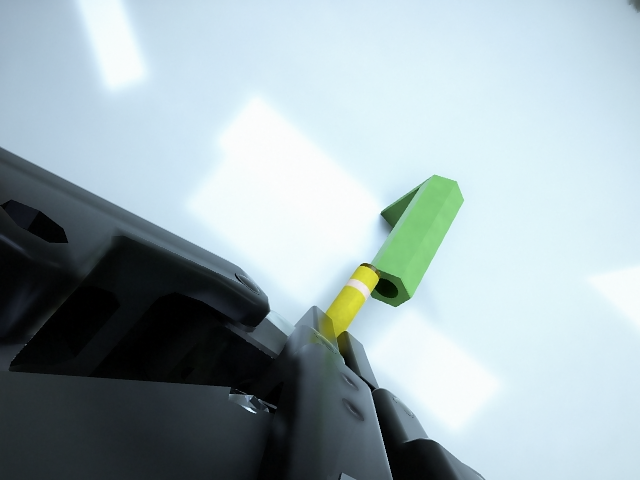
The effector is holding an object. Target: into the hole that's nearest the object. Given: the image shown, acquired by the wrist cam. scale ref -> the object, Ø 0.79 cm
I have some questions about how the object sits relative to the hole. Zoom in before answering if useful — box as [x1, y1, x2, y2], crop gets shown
[300, 190, 430, 320]
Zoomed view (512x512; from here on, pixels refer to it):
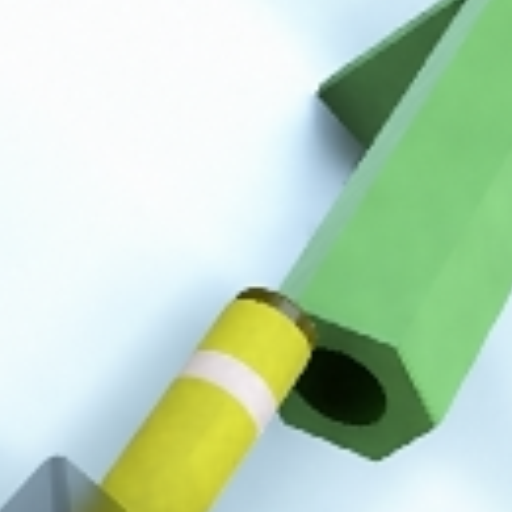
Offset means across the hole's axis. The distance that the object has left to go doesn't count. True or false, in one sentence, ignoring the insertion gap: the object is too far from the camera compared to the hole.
False, it is not too far from the camera.
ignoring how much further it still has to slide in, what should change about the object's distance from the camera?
make it farther
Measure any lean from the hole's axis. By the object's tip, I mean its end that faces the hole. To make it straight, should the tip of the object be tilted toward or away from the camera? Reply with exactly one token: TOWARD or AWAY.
AWAY
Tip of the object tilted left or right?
Right
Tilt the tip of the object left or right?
Left
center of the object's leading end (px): x=277, y=317
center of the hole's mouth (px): x=337, y=387
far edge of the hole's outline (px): x=319, y=413
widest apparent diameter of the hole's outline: 108 px
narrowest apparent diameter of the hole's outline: 64 px
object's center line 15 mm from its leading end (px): x=183, y=455
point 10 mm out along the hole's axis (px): x=286, y=472
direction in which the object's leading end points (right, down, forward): [0.53, -0.66, 0.53]
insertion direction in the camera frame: [0.49, -0.63, 0.61]
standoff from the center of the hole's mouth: 2.4 mm
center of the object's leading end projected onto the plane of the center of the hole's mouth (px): x=290, y=298
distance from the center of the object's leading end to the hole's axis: 9.8 mm
